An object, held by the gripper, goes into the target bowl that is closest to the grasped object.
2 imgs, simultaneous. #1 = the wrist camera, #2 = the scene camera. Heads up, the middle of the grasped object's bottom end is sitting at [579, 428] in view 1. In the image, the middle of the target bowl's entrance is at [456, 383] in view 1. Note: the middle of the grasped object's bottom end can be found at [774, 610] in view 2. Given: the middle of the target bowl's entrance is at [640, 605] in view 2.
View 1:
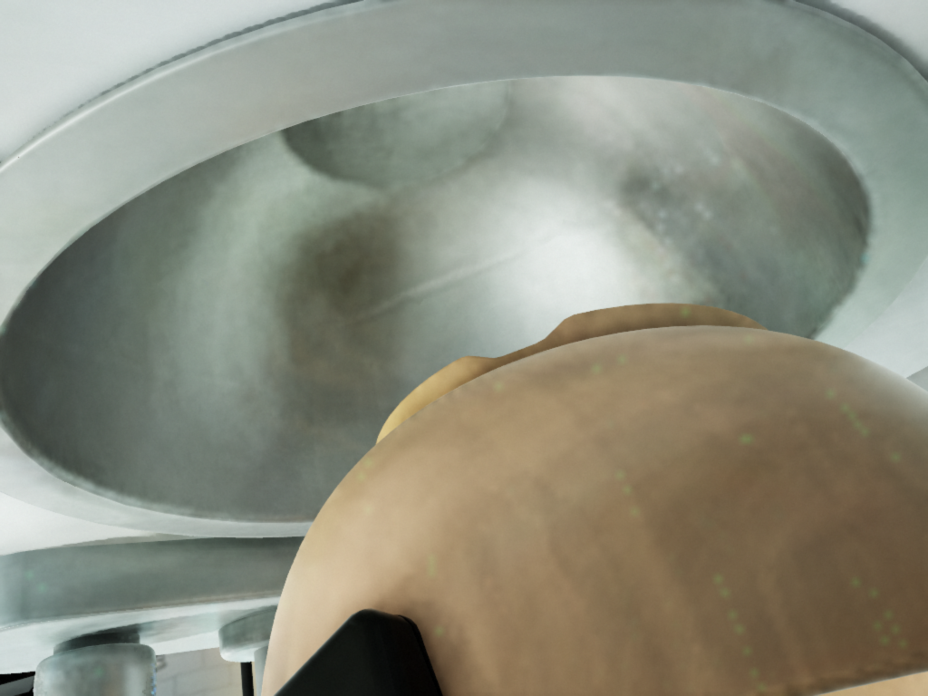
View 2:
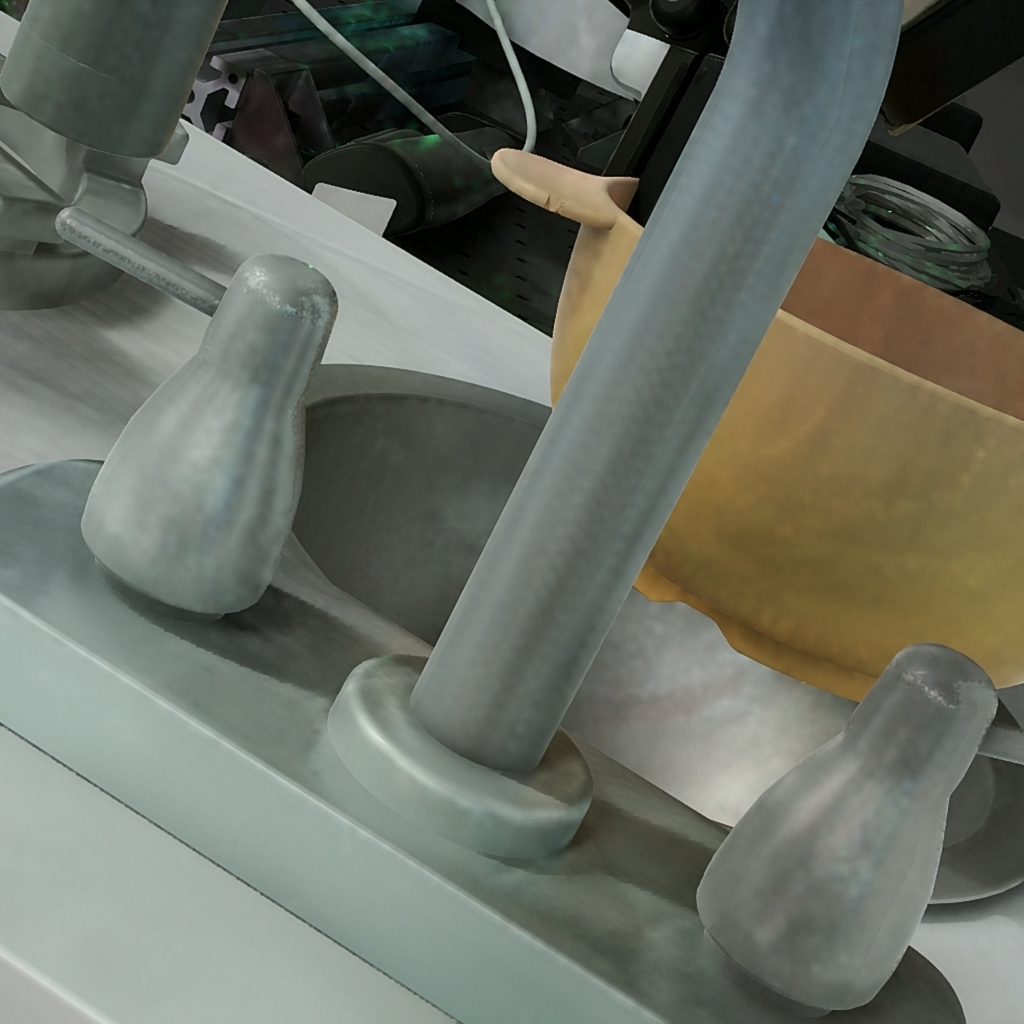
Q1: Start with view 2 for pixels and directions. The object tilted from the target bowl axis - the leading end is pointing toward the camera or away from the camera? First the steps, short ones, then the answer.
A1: Leading end at [774, 610]
50 mm back along its center line: [896, 359]
If it were straight, that would be at [908, 371]
The difference has a component of 7.6 px away from the camera
At about 1.47 px/mm, that's 7.6 / 1.47 = 5.2 mm
Its back end leans asin(5.2 / 50) = 6° that way, so its leading end points toward the camera
=> toward
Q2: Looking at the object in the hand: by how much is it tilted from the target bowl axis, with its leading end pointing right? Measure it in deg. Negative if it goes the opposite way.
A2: +3
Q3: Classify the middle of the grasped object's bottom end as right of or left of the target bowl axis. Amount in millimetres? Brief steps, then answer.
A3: Leading end at [774, 610], target bowl at [640, 605]
Gap along the axis ≈ 10.6 mm
Pushed straight in, it lands at [746, 658]
Its miss has a component of 118.5 px right
Scale that way ≈ 5.59 px/mm
Offset = 118.5 / 5.59 = 21.2 mm
=> right, 21.2 mm
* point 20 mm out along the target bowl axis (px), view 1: [480, 490]
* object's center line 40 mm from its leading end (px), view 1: [649, 654]
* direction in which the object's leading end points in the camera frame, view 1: [-0.19, -0.81, 0.55]
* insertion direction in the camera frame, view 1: [-0.20, -0.87, 0.45]
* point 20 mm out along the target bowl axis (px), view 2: [690, 512]
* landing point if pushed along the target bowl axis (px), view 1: [564, 376]
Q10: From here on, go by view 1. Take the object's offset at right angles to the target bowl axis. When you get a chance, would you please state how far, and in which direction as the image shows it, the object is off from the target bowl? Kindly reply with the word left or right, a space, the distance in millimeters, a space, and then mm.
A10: right 19.4 mm
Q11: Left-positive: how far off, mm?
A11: -19.4 mm
